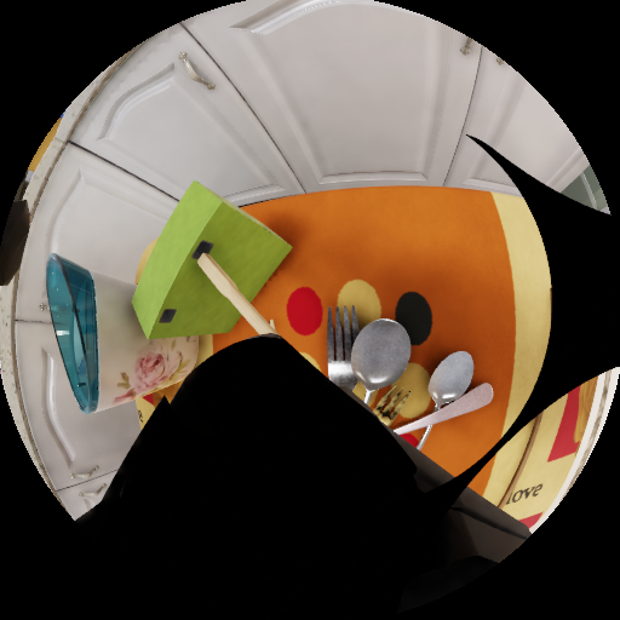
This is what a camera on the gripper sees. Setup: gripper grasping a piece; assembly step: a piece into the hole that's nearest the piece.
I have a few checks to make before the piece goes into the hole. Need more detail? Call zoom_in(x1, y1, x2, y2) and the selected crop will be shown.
zoom_in(130, 200, 260, 330)
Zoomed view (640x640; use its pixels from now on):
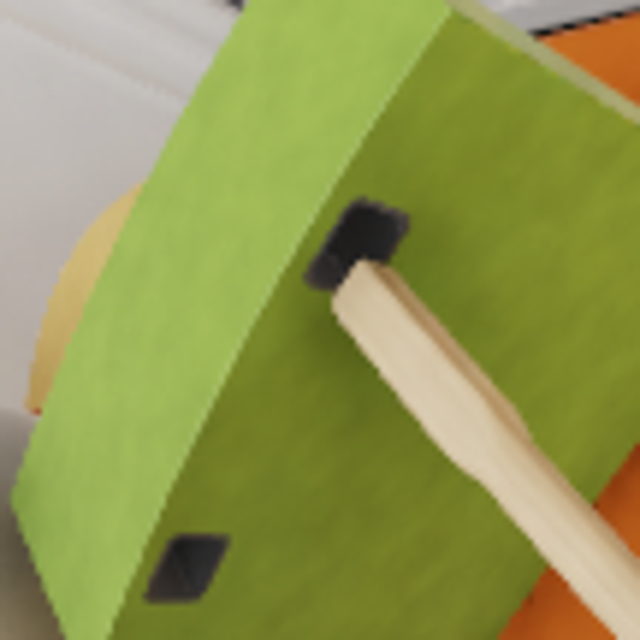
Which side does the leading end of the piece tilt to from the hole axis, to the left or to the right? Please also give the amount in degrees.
0°
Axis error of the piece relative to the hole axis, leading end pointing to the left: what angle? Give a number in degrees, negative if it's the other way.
0
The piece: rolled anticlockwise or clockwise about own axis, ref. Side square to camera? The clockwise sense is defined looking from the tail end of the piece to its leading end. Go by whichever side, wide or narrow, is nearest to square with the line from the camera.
anticlockwise
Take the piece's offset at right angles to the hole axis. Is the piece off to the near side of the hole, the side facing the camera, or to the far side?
far
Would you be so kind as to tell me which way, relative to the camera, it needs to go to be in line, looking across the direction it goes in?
Toward the camera
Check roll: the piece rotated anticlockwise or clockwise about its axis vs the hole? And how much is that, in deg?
Unclear from this view: somewhere between 22° clockwise and 9° anticlockwise. I'd look again from closer, or from another side.
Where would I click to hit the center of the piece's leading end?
[358, 284]
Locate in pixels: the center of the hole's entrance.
[358, 249]
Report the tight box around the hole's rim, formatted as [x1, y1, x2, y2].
[306, 201, 409, 294]
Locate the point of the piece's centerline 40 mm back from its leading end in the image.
[562, 525]
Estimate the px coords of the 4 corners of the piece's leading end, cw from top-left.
[356, 252], [392, 262], [360, 314], [324, 306]
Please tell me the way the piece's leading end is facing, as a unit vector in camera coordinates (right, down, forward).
[-0.70, -0.66, 0.26]
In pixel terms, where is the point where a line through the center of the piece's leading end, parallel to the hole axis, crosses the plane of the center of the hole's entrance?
[349, 272]
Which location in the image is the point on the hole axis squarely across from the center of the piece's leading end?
[367, 260]
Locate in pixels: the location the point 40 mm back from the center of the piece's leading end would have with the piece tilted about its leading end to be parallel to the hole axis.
[560, 525]
